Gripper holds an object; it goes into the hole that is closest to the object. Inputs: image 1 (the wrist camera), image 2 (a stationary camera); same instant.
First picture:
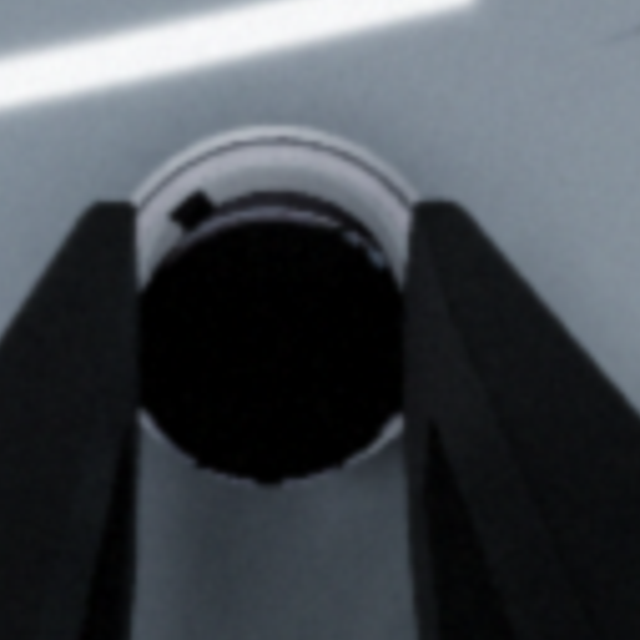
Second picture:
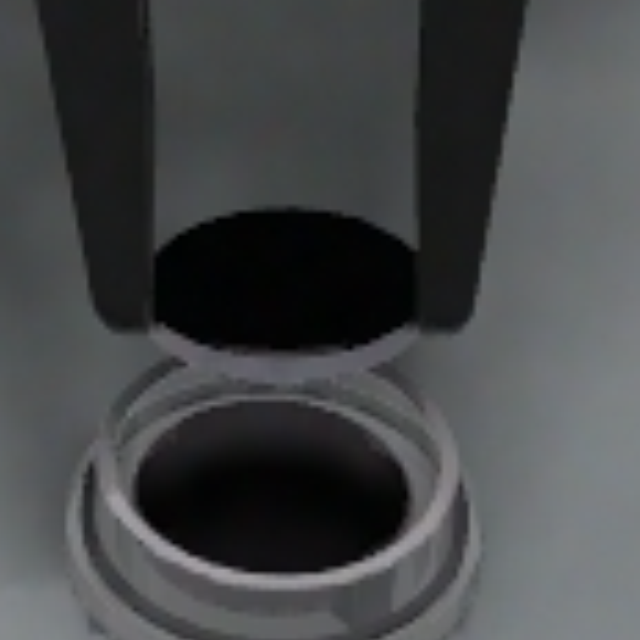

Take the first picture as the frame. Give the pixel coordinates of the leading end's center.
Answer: (270, 342)
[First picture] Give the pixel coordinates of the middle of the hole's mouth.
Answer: (274, 305)
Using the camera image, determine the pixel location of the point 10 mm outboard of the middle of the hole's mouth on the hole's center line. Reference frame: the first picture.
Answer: (272, 308)
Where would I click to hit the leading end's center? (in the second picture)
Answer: (284, 317)
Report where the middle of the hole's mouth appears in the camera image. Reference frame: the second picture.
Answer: (277, 459)
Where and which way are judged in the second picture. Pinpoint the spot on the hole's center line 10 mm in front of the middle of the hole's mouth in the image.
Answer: (282, 354)
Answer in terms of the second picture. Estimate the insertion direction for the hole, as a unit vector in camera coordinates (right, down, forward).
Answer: [0.01, 0.74, 0.67]
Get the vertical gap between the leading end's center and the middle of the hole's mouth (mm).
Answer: 11.2
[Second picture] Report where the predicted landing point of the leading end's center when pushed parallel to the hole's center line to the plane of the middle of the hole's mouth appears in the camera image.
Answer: (278, 435)
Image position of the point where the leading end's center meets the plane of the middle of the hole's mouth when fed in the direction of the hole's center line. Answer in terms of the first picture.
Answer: (273, 335)
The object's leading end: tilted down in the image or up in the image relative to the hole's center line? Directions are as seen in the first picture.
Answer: up
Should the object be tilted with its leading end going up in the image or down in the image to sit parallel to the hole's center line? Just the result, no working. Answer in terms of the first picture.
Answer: down
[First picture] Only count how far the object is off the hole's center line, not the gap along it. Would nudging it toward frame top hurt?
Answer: No
